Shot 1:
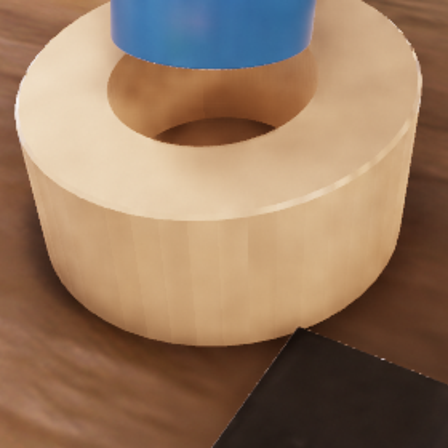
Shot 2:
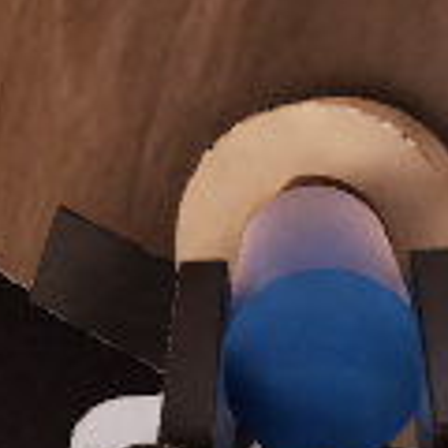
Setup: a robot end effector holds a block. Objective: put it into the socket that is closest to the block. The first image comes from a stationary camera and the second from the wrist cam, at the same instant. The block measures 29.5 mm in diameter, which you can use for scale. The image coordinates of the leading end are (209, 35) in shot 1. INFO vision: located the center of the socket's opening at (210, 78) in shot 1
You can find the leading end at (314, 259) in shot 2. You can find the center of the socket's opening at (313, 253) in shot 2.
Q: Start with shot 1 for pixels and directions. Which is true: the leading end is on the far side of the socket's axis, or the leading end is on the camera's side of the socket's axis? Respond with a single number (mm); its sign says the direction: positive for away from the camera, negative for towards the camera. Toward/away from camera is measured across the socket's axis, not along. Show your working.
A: Shot 1: leading end at (209, 35), socket at (210, 78)
Shot 2: leading end at (314, 259), socket at (313, 253)
Let g be the gap along the axis, d the offset away from shot 1's camera, and s the offset to the right in shot 1
s ≈ 0.2 mm
In shot 1 it looks 6.2 mm out along the axis: 0.82 g + 0.57 d = 6.2
In shot 2 it looks 0.7 mm out along the axis: 0.31 g - 0.82 d + 0.48 s = 0.7
Solving: g = 6.4 mm, d = 1.7 mm
=> 1.7
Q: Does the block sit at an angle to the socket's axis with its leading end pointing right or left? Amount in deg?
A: left, 6 degrees
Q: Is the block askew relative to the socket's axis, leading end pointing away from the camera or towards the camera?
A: towards
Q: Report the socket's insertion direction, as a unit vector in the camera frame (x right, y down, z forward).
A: [0.15, 0.63, 0.77]
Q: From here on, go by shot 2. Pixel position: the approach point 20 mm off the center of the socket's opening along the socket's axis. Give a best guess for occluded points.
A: (287, 273)
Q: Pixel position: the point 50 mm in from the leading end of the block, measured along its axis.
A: (322, 348)
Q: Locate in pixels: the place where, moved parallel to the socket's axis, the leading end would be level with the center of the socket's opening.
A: (322, 252)
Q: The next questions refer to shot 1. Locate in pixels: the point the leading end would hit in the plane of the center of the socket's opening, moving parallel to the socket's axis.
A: (211, 72)
